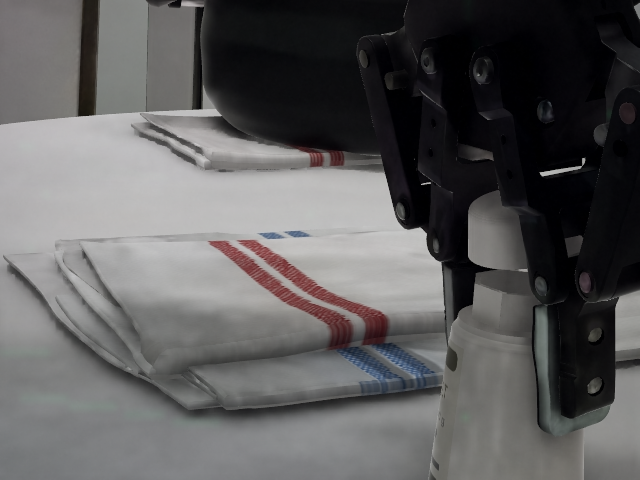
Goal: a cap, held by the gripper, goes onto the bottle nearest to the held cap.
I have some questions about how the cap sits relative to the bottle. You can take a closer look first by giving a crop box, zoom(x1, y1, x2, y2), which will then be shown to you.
zoom(430, 150, 630, 350)
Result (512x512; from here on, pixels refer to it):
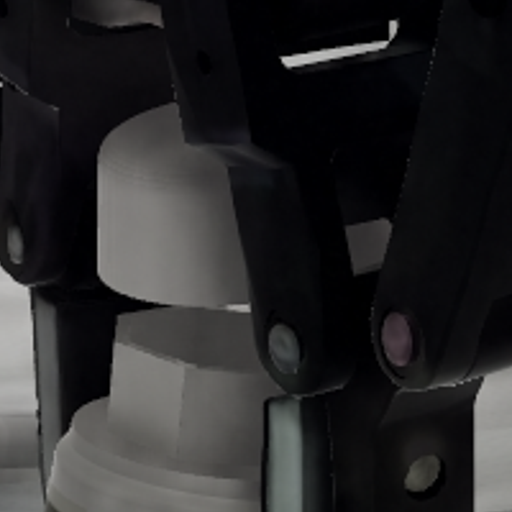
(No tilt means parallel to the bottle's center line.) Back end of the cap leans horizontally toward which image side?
Left
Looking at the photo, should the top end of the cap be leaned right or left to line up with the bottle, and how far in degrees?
Right, 11.5°
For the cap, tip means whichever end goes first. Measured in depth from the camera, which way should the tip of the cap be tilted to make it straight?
Toward the camera
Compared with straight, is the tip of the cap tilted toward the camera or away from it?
The tip is tilted 7.3° away from the camera.
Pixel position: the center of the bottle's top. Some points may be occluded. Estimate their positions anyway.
[236, 338]
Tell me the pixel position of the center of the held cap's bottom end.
[253, 247]
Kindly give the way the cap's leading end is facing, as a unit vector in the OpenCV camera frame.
[0.16, 0.93, 0.33]
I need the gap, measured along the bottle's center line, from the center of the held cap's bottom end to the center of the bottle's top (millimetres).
10 mm
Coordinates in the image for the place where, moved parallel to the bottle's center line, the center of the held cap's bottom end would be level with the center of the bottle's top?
[244, 335]
